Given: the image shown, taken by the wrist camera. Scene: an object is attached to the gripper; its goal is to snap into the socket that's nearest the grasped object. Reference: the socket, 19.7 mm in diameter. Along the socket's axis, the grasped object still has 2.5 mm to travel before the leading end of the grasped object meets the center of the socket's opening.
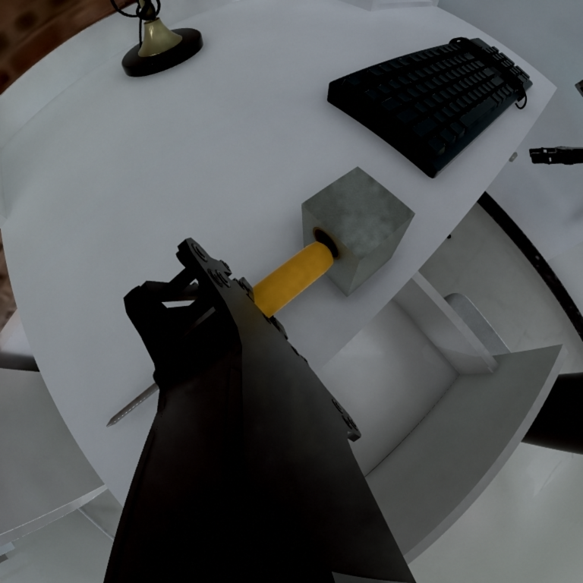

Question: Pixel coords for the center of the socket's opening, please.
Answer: (326, 243)
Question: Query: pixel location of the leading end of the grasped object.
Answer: (326, 250)
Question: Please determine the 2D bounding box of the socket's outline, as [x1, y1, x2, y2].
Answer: [314, 229, 338, 257]
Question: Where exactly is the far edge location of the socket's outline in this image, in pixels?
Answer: (321, 247)
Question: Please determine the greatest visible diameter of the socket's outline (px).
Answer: 34
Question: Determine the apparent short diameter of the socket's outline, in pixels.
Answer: 12
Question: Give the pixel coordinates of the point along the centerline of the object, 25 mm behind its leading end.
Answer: (292, 277)
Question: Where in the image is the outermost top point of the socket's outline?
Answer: (315, 230)
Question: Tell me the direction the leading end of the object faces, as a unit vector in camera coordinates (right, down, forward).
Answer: [0.77, -0.61, 0.16]
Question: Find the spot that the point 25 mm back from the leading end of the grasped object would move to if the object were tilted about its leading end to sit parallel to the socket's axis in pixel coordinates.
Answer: (293, 277)
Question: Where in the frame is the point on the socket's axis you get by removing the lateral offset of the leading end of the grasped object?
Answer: (323, 246)
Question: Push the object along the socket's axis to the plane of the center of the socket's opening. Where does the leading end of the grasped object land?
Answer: (329, 248)
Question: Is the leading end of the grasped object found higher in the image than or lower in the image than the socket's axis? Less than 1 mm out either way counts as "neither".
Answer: Lower
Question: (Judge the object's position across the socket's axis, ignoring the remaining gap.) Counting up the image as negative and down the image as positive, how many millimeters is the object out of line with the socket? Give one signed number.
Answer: +3.4 mm
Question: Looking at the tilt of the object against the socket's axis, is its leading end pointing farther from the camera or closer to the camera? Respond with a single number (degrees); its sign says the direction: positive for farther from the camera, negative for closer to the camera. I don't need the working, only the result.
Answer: -1
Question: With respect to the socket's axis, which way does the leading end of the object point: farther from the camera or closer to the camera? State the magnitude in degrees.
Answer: 1° closer
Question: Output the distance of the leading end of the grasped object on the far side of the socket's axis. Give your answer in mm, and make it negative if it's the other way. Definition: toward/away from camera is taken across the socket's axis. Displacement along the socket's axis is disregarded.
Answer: 0.3
